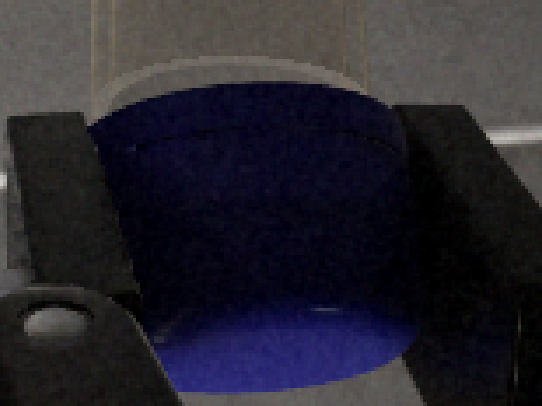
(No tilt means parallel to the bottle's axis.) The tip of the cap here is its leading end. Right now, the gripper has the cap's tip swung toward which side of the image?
Left

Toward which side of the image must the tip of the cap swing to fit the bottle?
Right

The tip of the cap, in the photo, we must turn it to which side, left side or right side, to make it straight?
right

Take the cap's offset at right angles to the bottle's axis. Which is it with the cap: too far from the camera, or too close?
Too far from the camera, 1.8 mm.

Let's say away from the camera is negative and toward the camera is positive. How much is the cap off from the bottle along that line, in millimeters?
-1.8 mm
